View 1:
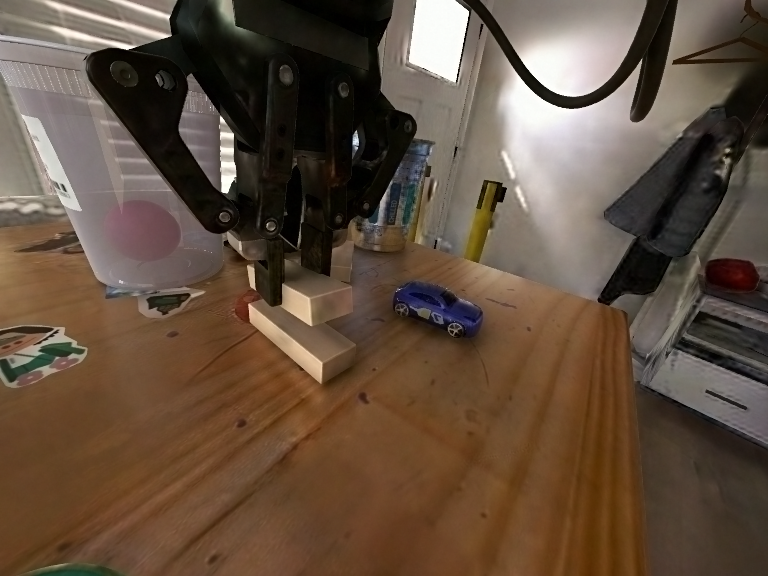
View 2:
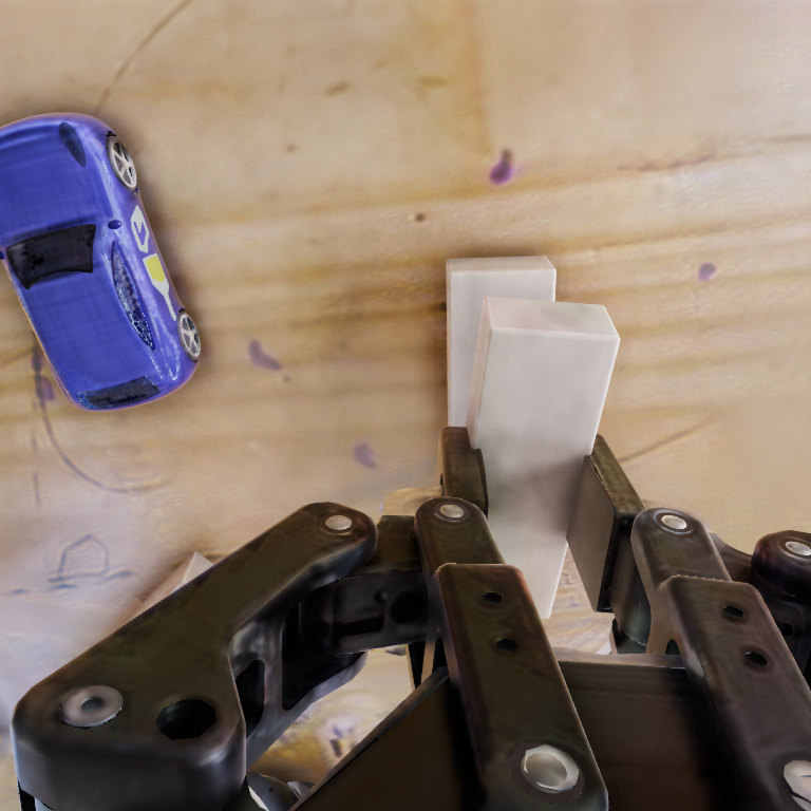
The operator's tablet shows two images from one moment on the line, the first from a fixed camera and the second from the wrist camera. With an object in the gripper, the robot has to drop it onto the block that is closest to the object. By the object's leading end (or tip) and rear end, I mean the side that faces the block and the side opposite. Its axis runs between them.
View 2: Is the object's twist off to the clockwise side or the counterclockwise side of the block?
clockwise
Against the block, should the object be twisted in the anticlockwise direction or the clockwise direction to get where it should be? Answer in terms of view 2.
anticlockwise
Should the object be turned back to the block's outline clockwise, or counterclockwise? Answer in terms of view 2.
counterclockwise
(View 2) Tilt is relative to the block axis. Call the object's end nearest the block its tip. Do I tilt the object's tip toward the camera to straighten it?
No.
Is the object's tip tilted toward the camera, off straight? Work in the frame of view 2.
Yes.
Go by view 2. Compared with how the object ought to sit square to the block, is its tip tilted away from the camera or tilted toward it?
Toward it
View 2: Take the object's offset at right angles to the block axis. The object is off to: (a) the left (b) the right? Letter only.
b
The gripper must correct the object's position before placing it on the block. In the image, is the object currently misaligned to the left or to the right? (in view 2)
To the right
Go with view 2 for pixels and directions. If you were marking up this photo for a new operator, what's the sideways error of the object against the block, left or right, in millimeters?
Right, 1.7 mm
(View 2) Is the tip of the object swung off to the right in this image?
Yes.
